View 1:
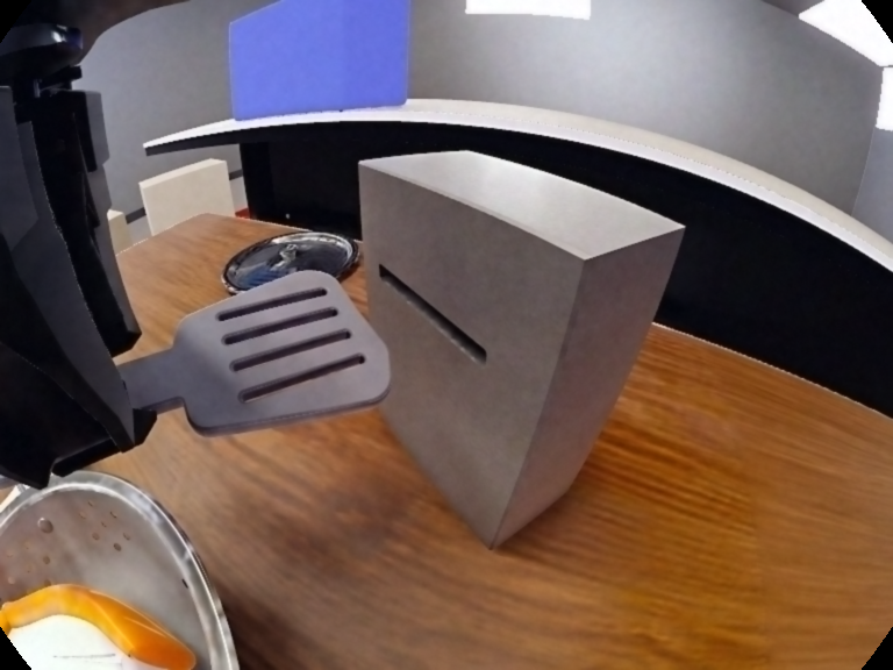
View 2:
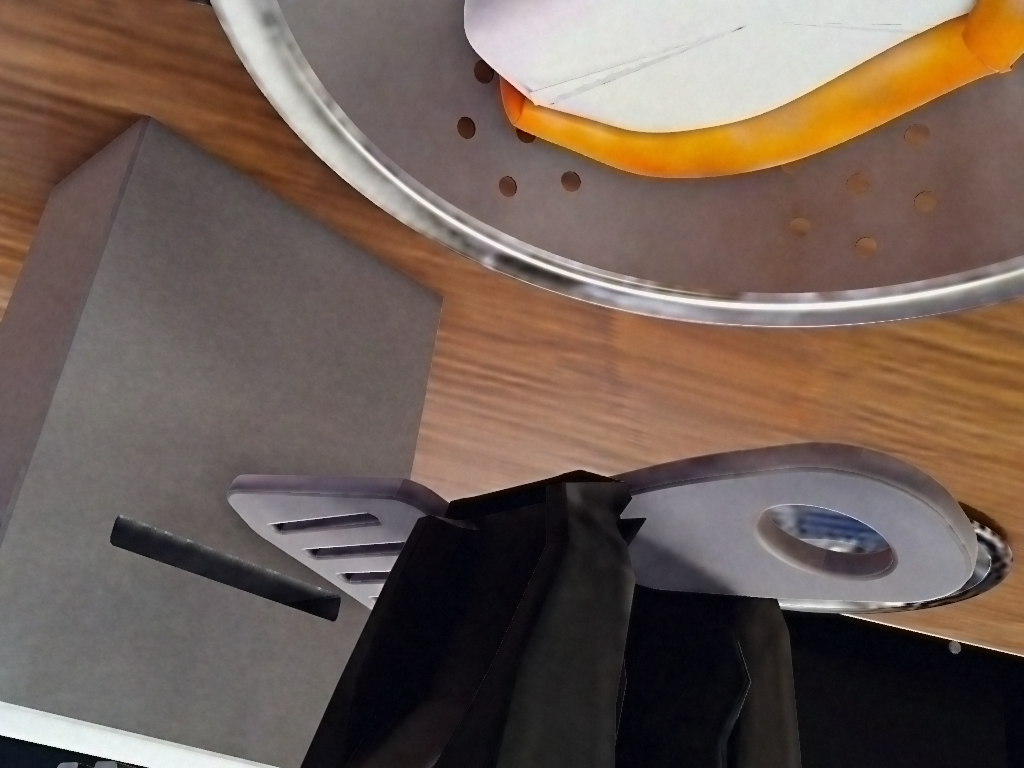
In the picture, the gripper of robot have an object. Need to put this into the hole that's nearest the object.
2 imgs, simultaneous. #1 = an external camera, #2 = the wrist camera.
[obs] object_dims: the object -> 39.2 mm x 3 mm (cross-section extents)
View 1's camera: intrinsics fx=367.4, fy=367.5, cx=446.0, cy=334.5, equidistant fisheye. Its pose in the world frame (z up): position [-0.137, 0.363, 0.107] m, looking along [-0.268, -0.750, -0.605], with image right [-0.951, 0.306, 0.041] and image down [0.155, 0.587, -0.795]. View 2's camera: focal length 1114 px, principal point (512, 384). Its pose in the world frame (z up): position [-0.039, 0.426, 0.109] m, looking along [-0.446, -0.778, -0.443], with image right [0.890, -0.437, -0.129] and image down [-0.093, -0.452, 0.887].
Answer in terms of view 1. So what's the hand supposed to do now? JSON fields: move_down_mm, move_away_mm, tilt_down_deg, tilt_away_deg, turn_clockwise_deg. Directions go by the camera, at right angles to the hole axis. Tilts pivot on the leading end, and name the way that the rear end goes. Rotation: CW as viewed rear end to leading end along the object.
{"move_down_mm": 1.4, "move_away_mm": -5.9, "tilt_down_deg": 4, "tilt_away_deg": 4, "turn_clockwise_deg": -13}

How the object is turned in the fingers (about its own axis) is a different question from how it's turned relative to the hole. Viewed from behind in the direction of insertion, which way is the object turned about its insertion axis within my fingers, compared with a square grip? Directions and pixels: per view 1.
Clockwise
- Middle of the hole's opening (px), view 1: (423, 307)
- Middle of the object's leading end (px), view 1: (367, 320)
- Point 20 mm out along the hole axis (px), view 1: (334, 339)
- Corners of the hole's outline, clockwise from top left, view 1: (378, 262), (487, 351), (484, 370), (379, 278)
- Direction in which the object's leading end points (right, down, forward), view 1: [0.79, -0.26, 0.55]
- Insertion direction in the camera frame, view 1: [0.81, -0.33, 0.49]
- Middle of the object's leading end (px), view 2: (308, 559)
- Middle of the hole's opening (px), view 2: (234, 571)
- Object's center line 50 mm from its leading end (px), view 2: (545, 544)
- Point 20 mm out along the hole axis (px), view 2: (312, 555)
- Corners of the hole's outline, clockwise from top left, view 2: (117, 513), (342, 595), (336, 622), (108, 543)
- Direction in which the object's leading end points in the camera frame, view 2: [-0.69, 0.15, 0.71]
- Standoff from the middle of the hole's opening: 0.011 m
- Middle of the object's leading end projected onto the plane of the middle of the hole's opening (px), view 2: (267, 567)
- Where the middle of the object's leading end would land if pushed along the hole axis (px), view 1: (409, 305)
